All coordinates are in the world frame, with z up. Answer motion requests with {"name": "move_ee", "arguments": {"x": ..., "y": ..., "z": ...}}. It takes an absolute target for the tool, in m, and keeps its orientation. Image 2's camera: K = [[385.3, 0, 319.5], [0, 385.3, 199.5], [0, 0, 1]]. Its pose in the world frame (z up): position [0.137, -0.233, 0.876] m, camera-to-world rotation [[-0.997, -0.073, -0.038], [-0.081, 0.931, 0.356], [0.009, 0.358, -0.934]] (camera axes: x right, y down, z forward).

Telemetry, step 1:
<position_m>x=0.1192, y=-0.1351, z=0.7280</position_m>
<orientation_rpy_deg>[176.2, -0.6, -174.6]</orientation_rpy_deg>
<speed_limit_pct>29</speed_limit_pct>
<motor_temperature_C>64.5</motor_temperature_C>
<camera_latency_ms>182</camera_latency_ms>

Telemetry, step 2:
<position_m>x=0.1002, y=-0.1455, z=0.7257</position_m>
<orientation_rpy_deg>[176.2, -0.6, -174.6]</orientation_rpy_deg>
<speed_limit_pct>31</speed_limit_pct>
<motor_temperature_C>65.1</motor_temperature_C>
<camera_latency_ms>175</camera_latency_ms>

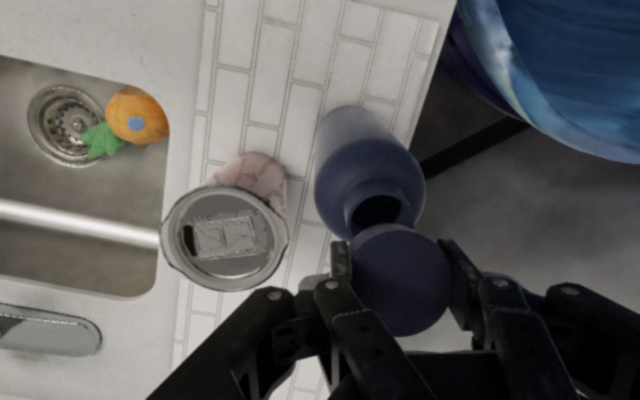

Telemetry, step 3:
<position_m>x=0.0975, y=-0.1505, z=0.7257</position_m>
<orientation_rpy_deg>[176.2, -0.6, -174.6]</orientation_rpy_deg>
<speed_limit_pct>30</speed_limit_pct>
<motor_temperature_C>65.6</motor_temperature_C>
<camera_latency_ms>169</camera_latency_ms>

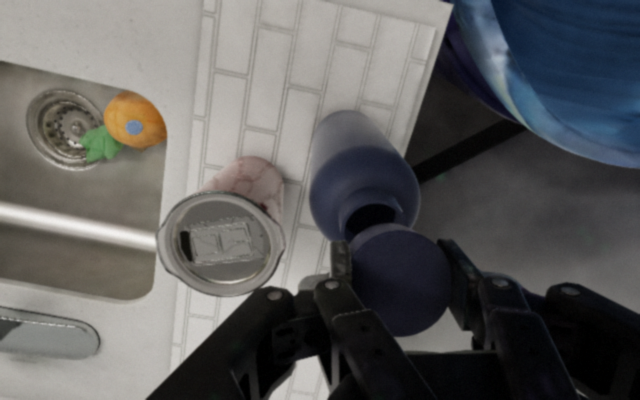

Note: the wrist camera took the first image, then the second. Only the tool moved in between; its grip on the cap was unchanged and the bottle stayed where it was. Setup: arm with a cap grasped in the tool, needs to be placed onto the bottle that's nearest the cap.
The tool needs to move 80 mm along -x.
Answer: {"name": "move_ee", "arguments": {"x": 0.0175, "y": -0.1505, "z": 0.7257}}

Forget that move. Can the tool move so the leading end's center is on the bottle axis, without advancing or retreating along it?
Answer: {"name": "move_ee", "arguments": {"x": 0.0990, "y": -0.1529, "z": 0.7257}}
